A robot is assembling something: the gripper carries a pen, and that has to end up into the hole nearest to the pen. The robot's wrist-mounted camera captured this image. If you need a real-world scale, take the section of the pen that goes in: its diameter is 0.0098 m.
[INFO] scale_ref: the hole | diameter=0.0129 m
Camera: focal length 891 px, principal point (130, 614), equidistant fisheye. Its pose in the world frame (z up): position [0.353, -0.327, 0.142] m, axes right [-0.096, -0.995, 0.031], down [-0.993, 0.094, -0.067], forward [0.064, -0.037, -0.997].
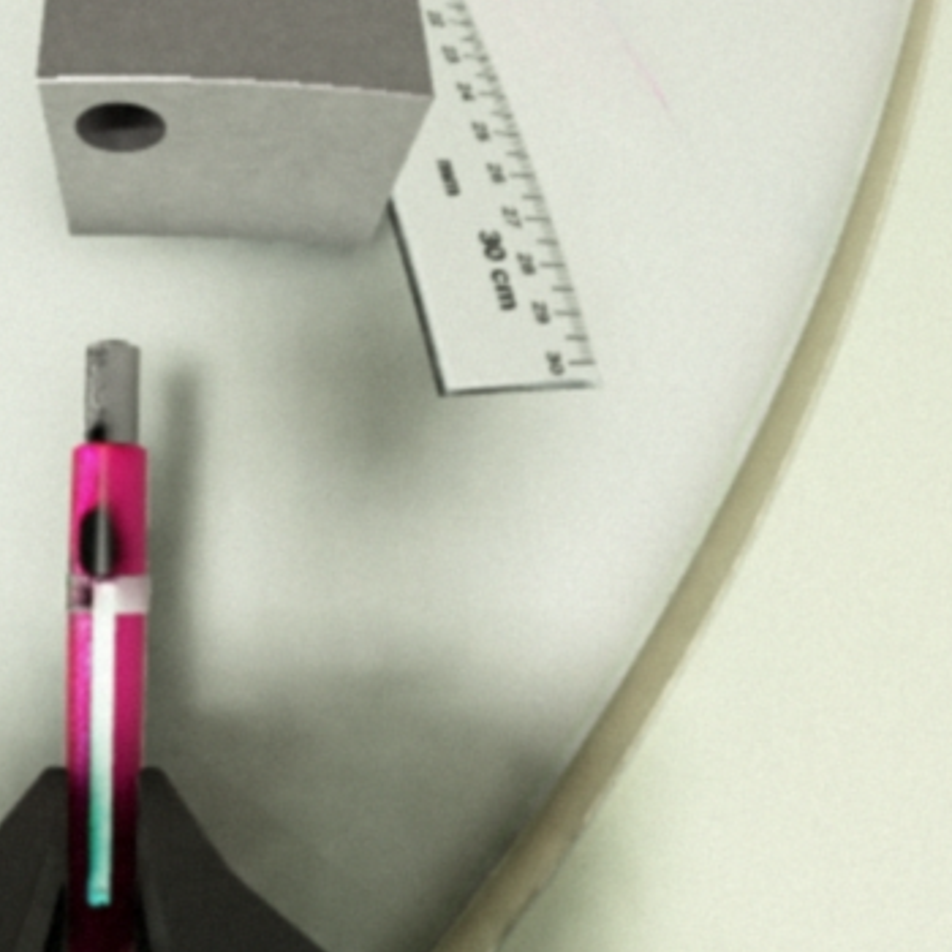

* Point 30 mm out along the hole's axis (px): (111, 317)

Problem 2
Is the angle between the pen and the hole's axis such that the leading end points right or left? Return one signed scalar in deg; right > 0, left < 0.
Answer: -1

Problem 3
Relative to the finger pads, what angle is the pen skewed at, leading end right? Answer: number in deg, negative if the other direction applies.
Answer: 0
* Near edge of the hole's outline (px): (121, 102)

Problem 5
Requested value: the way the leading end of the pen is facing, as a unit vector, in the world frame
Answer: [0.98, -0.11, 0.14]
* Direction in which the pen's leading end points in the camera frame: [0.02, -1.00, -0.07]

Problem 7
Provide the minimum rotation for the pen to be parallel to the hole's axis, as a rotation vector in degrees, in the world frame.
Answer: [1, 8, -1]
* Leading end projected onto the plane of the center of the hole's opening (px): (122, 119)

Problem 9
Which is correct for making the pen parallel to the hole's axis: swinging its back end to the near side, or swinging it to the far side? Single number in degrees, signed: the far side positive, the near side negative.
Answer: -8

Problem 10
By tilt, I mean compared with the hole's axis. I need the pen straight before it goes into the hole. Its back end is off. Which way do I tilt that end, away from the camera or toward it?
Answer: Toward the camera.
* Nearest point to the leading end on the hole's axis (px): (110, 350)
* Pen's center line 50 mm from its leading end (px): (104, 743)

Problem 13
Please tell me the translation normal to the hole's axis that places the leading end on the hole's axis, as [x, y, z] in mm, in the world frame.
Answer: [0.0, 0.3, -2.3]
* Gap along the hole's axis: 34.7 mm

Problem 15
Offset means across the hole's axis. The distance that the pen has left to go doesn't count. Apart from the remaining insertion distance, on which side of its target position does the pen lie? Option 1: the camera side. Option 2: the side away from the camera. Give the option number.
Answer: 1
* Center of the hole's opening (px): (120, 128)
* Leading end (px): (113, 344)
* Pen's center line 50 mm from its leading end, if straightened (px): (98, 752)
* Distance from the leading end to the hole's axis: 2.3 mm
